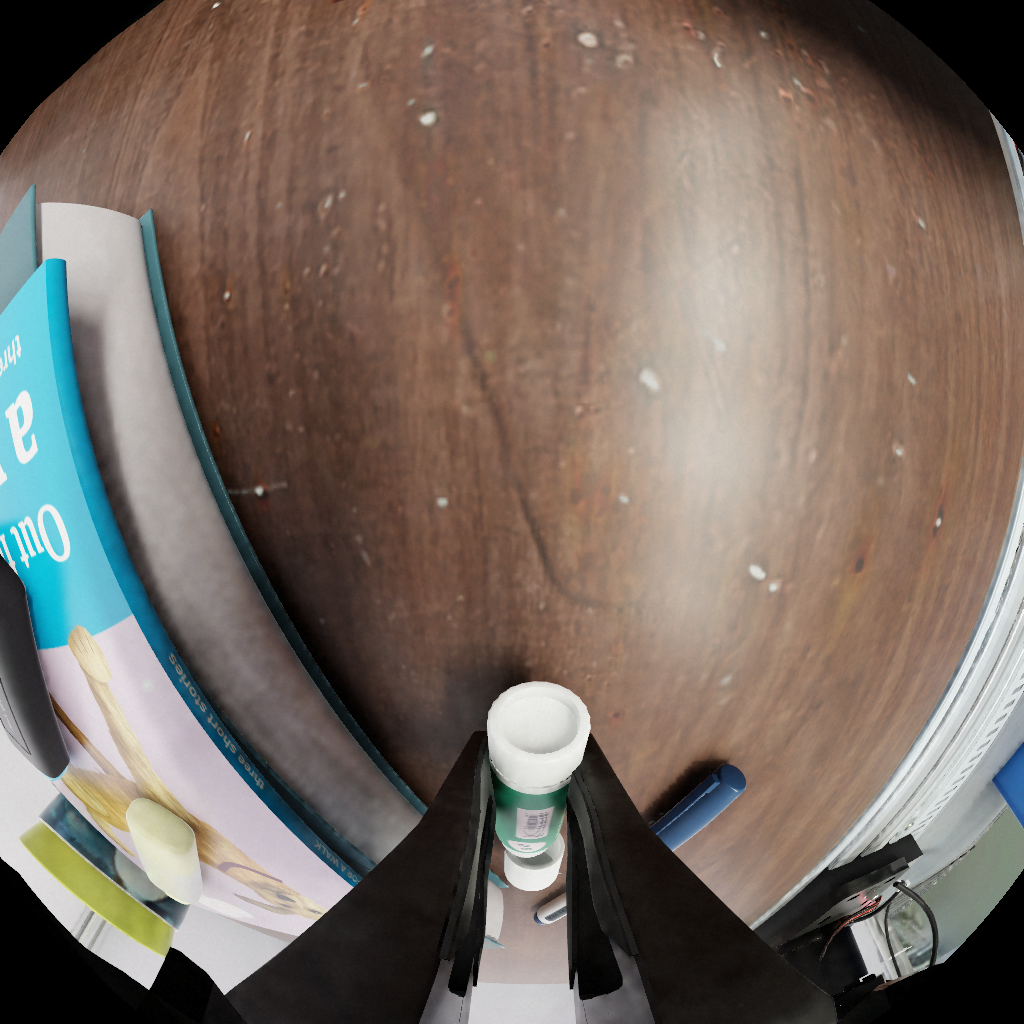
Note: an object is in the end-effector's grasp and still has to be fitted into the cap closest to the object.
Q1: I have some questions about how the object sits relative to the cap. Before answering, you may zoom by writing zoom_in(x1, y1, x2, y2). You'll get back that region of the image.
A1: zoom_in(360, 700, 610, 950)
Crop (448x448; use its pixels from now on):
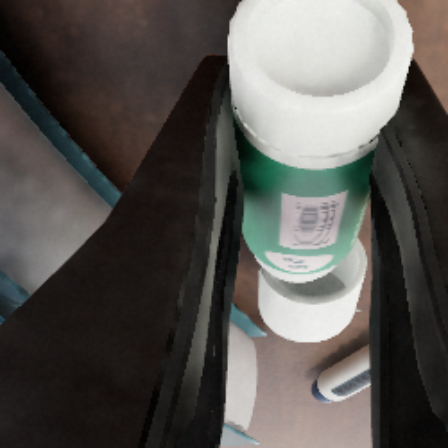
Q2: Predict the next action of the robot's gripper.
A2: Tilt the object's tail end 12° away from the camera, pivoting on its leading end. Move the object 3.0 mm right. Then slide it straight in.
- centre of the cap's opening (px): (313, 259)
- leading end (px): (297, 246)
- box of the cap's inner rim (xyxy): [267, 223, 358, 296]
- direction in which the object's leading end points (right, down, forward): [-0.01, 0.87, 0.49]
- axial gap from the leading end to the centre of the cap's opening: 4.4 mm
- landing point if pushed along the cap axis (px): (296, 257)
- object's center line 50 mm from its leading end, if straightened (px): (313, 74)
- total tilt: 12°
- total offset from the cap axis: 3.0 mm
